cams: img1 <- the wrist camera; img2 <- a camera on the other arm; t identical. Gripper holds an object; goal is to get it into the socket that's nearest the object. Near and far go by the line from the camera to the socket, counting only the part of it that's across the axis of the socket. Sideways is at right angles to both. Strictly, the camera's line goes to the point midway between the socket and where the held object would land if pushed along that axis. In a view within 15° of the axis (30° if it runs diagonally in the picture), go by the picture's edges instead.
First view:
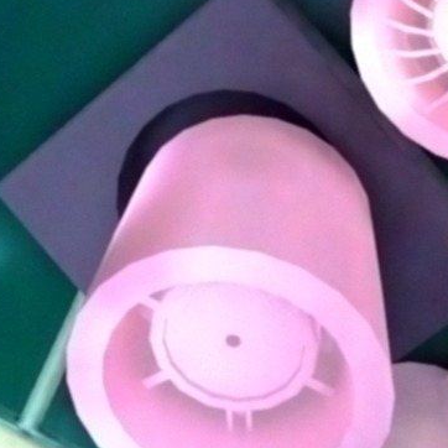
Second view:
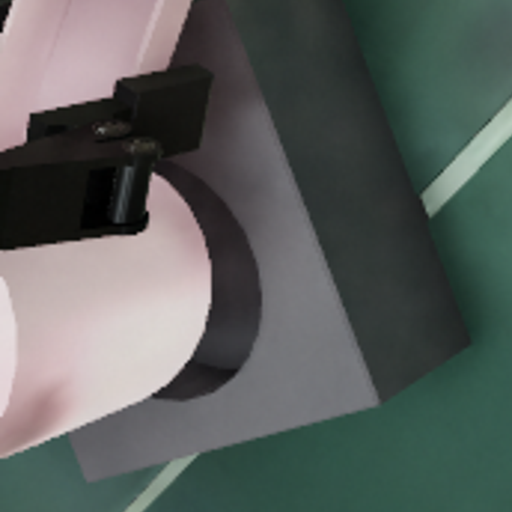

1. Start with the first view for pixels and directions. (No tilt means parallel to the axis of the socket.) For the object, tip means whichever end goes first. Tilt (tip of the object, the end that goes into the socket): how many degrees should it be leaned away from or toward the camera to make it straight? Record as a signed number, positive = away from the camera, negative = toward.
10°
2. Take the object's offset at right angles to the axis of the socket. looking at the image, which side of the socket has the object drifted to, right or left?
right
